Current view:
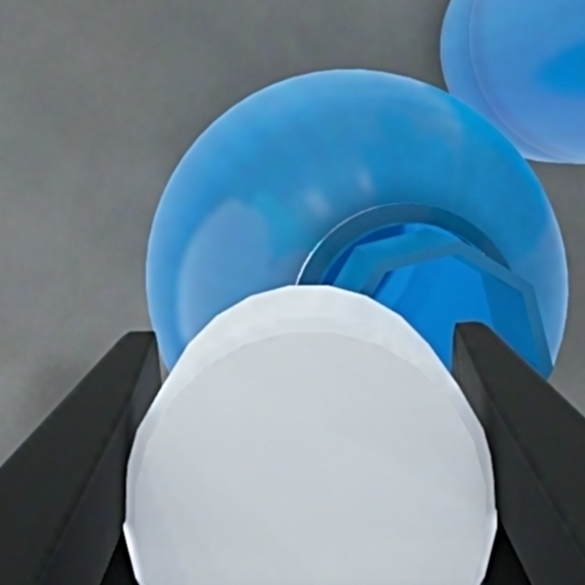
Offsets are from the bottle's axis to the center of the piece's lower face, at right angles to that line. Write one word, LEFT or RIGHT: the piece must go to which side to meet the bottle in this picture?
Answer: RIGHT
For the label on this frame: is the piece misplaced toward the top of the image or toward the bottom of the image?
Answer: Bottom
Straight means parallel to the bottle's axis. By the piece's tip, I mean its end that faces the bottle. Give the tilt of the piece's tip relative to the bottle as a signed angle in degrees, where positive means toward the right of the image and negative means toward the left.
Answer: +4.2°
